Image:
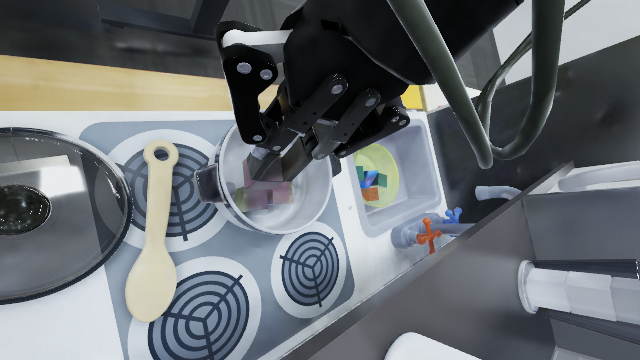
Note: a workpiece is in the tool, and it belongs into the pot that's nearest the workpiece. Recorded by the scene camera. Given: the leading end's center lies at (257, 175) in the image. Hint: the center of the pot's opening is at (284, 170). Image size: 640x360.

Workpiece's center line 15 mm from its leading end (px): (264, 170)
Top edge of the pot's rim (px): (263, 112)
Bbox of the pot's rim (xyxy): [223, 111, 330, 231]
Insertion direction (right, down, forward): [-0.61, 0.14, 0.78]
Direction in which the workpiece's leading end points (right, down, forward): [-0.59, 0.28, 0.76]
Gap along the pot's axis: 5.7 mm
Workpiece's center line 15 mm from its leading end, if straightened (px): (264, 173)
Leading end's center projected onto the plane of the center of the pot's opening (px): (254, 176)
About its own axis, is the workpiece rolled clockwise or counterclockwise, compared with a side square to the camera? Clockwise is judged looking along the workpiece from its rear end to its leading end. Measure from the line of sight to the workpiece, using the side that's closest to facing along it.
Clockwise
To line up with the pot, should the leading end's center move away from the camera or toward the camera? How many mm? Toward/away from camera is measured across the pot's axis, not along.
32.3 mm away
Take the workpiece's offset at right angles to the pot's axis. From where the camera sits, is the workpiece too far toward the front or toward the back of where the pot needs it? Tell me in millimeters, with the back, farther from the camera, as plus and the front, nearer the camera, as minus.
-32.3 mm
